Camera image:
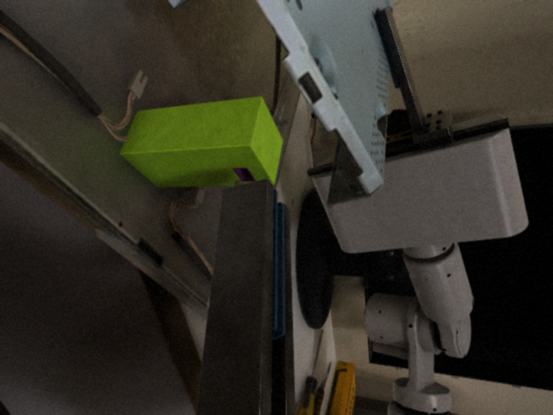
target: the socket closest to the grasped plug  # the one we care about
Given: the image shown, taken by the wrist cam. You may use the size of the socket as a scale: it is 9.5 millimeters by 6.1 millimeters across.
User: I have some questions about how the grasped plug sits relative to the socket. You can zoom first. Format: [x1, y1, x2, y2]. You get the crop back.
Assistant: [180, 130, 280, 230]
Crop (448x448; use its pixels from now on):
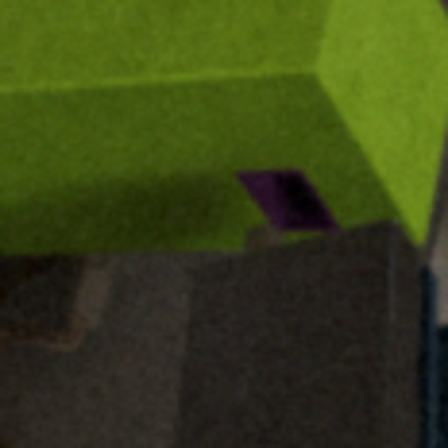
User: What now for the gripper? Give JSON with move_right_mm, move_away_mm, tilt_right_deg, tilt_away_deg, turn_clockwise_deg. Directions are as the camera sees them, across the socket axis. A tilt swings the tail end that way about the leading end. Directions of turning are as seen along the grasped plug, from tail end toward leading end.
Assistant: {"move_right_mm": 0.2, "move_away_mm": 3.5, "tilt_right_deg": -3, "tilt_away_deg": 7, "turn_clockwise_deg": 16}
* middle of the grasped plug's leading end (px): (277, 242)
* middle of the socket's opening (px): (289, 202)
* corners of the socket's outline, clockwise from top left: (242, 177), (298, 174), (334, 226), (280, 227)
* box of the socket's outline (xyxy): [242, 174, 334, 227]
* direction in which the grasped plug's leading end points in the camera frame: [0.08, -0.84, 0.54]
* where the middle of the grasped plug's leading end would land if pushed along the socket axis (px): (291, 184)
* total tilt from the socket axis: 8°
